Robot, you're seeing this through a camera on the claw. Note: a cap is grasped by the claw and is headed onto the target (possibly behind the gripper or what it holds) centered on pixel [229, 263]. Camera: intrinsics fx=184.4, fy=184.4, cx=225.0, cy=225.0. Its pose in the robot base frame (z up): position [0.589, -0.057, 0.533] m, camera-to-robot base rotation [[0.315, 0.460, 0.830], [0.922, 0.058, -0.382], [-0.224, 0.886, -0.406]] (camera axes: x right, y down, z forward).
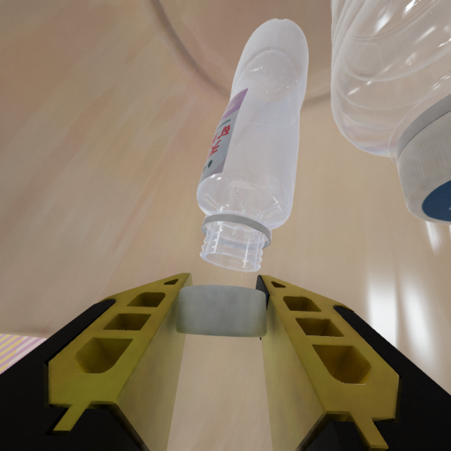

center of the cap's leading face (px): (222, 293)
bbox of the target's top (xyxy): [199, 252, 260, 272]
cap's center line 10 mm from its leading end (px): (221, 320)
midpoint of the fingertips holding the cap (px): (223, 280)
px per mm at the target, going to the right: 2.2
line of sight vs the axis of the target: 77°
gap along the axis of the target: 13.7 mm
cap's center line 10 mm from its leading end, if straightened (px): (216, 319)

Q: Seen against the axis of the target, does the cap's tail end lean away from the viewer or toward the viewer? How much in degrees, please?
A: toward, 5°

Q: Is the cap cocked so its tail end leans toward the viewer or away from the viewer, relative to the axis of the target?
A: toward

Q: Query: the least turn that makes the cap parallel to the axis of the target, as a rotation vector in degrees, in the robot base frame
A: [11, 1, 0]

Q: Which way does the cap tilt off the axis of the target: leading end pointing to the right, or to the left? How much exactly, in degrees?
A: left, 10°

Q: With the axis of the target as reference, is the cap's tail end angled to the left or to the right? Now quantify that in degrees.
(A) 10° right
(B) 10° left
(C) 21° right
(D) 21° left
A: A

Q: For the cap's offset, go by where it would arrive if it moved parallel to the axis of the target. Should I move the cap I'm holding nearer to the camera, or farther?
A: I should move it farther.

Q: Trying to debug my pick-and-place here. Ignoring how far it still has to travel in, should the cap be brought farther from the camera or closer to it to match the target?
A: Farther

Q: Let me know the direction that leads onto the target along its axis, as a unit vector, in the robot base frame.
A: [0.00, 0.00, -1.00]

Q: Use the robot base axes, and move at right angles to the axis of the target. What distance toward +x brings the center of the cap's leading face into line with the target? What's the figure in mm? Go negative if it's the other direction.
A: 3.3
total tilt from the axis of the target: 11°
